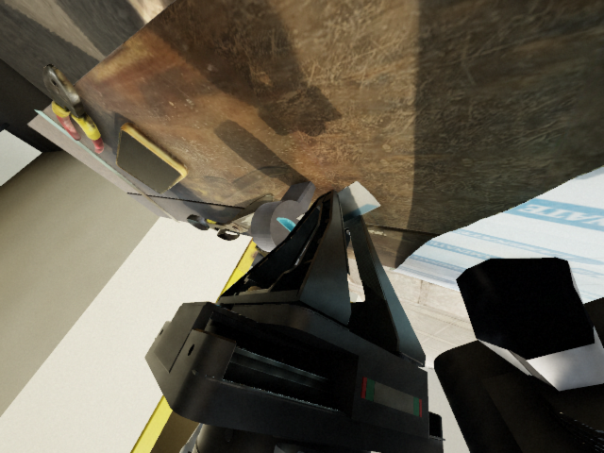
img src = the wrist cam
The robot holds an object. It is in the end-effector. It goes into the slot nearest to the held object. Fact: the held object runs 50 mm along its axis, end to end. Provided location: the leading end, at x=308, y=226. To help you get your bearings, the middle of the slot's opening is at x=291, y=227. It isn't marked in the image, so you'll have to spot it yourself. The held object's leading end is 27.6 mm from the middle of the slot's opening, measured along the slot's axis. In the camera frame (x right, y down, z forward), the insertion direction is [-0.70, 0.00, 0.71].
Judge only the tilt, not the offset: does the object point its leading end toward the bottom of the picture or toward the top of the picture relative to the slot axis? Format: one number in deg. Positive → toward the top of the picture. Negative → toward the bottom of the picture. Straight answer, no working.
-21.4
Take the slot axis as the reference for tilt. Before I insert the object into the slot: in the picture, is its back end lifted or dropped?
Lifted
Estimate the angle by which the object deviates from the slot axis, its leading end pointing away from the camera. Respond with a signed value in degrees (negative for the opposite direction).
0.0
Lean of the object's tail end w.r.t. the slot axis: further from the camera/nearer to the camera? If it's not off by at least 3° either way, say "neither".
neither
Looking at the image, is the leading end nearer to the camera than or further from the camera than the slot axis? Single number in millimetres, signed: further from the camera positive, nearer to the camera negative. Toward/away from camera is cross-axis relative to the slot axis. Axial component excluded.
-9.1
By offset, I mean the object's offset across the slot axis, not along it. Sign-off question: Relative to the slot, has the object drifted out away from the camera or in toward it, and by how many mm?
In toward the camera, 9.1 mm
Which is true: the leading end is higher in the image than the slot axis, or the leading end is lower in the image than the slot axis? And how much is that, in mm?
0.6 mm higher
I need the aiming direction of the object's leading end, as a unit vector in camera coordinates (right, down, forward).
[-0.65, 0.37, 0.66]
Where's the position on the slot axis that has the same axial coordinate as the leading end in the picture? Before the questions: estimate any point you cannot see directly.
x=316, y=226
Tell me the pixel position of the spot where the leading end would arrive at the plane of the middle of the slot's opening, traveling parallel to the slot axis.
x=283, y=226
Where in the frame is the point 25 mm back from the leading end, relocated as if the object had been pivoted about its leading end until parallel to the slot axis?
x=337, y=226
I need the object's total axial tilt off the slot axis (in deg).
21.4
